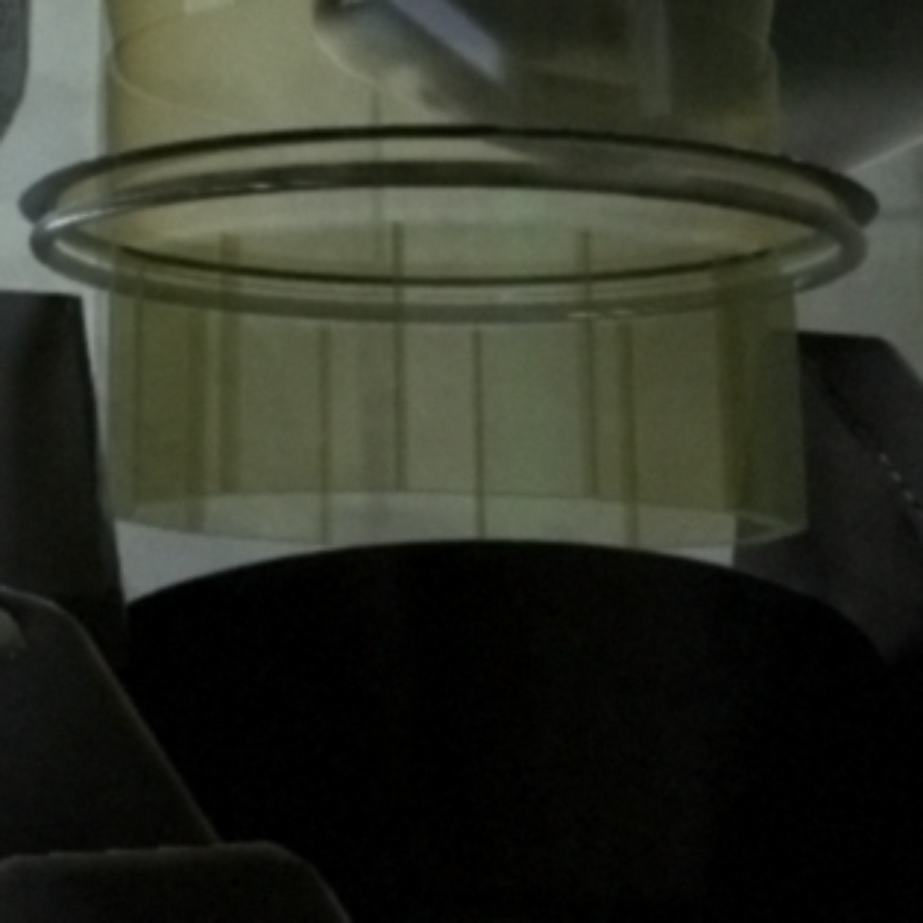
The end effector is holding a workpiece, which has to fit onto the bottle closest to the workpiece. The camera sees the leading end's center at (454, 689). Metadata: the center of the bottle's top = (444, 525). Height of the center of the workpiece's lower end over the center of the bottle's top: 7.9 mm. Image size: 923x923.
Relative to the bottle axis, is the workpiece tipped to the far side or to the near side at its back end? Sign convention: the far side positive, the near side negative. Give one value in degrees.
-17

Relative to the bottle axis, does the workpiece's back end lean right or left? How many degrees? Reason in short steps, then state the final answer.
Leading end at (454, 689)
10 mm back along its center line: (469, 898)
If it were straight, that would be at (459, 906)
The difference has a component of 10.3 px right
At about 21.29 px/mm, that's 10.3 / 21.29 = 0.5 mm
Its back end leans asin(0.5 / 10) = 3° that way, so its leading end points left
Final answer: right, 3 degrees

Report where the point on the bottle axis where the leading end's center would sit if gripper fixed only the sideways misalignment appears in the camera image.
(448, 689)
